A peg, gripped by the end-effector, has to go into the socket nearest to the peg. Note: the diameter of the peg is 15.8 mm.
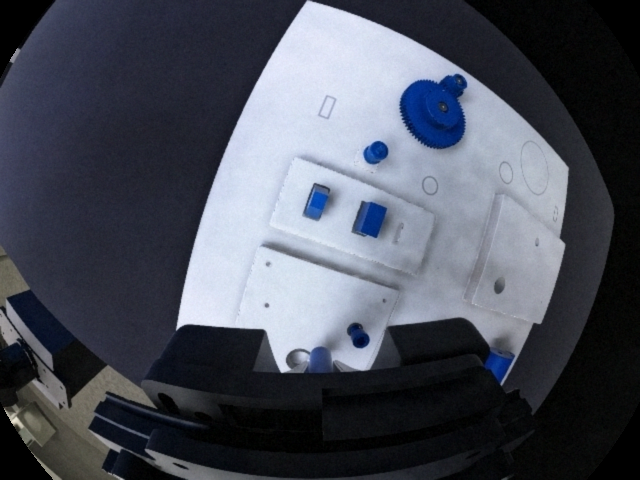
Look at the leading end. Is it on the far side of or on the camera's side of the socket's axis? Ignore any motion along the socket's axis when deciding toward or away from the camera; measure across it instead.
Camera's side
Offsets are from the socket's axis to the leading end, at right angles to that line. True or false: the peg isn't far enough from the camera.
True
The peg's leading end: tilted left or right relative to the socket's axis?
Right
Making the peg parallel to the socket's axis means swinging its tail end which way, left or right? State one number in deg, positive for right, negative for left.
4
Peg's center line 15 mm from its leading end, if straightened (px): (323, 367)
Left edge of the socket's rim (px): (289, 361)
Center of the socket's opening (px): (299, 360)
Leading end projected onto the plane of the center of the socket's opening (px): (319, 349)
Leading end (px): (320, 356)
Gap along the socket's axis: 0.93 cm
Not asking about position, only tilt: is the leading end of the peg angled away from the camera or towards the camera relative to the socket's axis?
Away
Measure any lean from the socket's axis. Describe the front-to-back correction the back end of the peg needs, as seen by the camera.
Leaning away from the camera
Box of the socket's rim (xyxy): [289, 351, 310, 369]
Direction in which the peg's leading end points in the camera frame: [-0.02, 0.09, 1.00]
